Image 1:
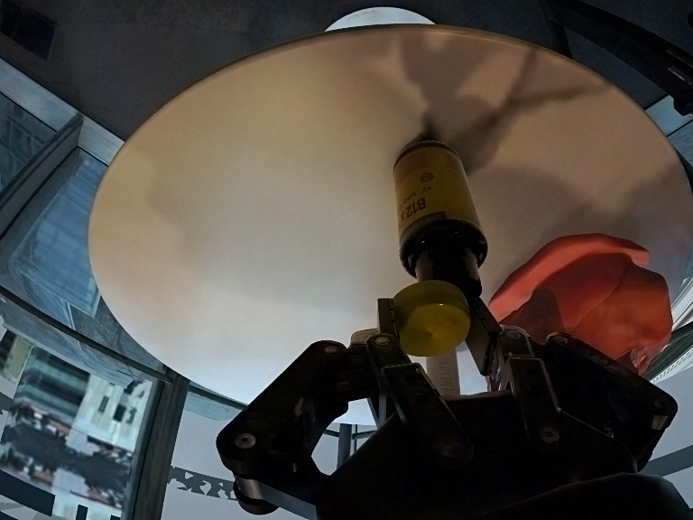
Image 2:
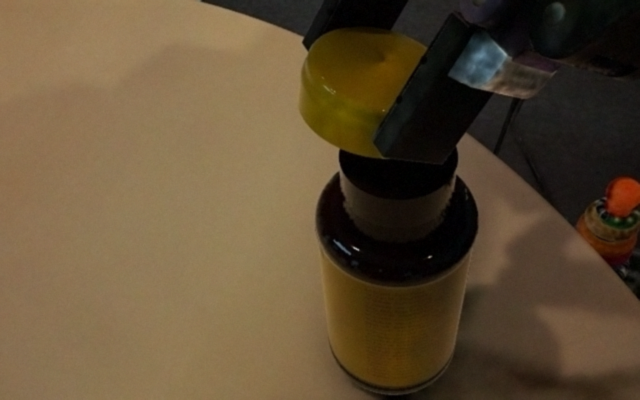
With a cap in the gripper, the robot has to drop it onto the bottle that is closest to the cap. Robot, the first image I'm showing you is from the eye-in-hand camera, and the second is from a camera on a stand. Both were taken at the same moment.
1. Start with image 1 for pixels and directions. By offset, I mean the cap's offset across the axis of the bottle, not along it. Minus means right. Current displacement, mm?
12.7 mm

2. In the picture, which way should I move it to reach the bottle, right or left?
right

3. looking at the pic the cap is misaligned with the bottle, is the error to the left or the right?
to the left

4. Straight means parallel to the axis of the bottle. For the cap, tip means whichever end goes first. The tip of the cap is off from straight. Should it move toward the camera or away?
toward

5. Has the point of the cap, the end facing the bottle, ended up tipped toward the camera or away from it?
Away from it

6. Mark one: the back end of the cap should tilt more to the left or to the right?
left
